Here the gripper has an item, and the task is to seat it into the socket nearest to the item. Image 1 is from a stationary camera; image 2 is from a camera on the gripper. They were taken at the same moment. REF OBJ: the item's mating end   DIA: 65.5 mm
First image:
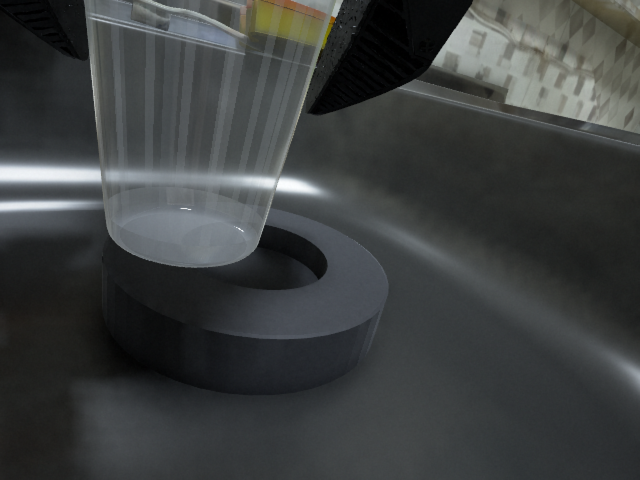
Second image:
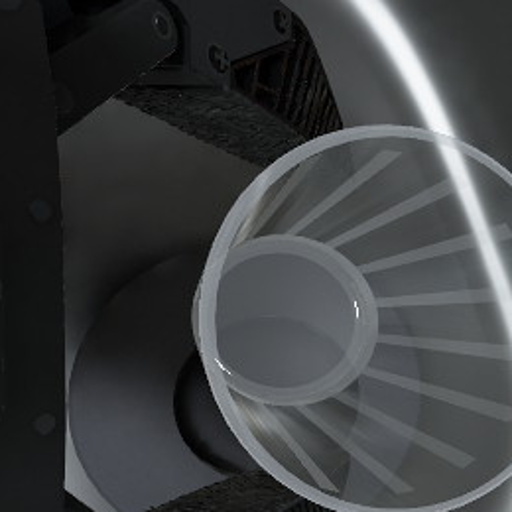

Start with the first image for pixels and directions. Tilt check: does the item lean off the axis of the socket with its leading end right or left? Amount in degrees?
1 degree left
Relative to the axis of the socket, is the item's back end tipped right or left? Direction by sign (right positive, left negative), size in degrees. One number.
1
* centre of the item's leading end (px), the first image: [186, 236]
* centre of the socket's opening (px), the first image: [256, 250]
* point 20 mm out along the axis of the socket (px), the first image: [263, 210]
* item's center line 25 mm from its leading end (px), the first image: [192, 183]
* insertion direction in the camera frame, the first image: [-0.22, 0.90, 0.38]
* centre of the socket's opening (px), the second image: [274, 399]
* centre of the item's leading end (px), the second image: [286, 321]
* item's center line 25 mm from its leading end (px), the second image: [303, 322]
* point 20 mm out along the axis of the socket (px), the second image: [287, 404]
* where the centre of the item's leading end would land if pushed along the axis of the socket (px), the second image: [285, 321]
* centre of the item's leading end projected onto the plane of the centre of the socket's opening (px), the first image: [186, 238]
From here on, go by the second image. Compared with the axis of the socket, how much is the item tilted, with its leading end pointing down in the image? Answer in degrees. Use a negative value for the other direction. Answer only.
-1
